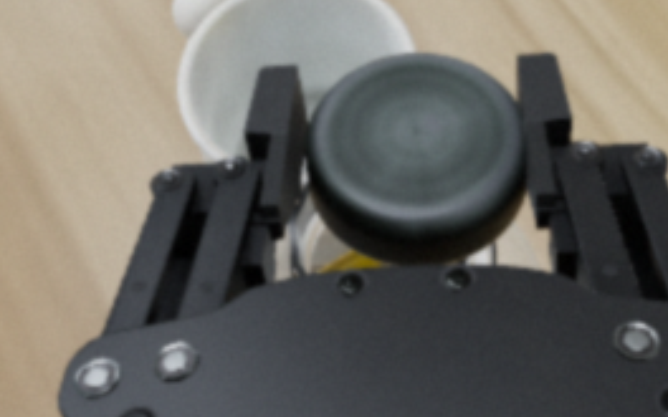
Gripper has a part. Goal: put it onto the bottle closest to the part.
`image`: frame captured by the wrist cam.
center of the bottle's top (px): x=381, y=229
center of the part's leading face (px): x=418, y=171
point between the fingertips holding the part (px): x=409, y=99
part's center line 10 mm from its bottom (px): x=417, y=140
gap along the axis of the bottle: 6.0 mm
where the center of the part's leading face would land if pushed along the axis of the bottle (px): x=418, y=183
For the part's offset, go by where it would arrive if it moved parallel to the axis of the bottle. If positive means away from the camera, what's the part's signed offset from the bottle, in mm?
+8.8 mm
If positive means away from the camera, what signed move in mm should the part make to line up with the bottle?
-8.8 mm
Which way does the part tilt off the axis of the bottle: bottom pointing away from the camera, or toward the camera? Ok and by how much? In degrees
toward, 10°
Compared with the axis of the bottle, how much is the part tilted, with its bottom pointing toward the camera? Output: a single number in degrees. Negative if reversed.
10
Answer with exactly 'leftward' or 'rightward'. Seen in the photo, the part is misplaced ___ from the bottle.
rightward
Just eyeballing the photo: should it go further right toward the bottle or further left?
It should go further left.
